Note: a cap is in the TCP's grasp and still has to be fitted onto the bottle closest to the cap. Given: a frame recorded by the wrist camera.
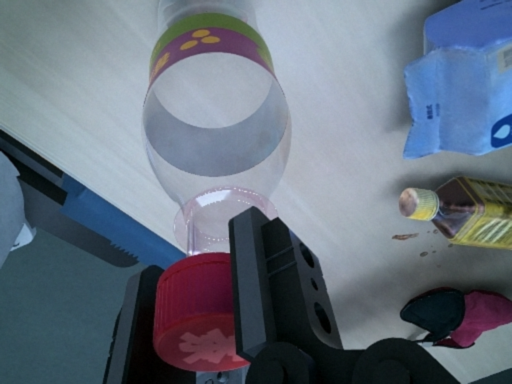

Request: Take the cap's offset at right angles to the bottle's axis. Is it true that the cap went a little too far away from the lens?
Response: No
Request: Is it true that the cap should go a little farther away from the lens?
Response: Yes
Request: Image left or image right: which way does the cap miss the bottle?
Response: Image left
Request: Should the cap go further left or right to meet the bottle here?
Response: right
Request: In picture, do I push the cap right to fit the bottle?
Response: Yes
